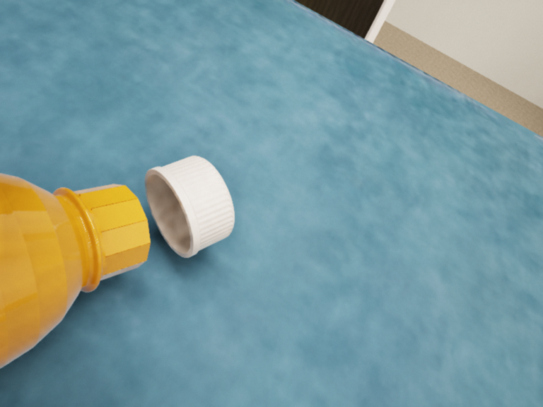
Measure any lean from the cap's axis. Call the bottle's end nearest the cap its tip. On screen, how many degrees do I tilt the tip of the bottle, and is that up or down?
7°, up
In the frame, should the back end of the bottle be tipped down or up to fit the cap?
down
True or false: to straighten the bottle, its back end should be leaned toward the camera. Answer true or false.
false
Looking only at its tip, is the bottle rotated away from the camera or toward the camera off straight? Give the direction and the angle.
Away from the camera, 14°
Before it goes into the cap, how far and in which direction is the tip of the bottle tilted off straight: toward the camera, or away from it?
14° away from the camera
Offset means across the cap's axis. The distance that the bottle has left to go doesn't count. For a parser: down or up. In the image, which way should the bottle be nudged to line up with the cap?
down
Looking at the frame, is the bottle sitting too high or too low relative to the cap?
Too high
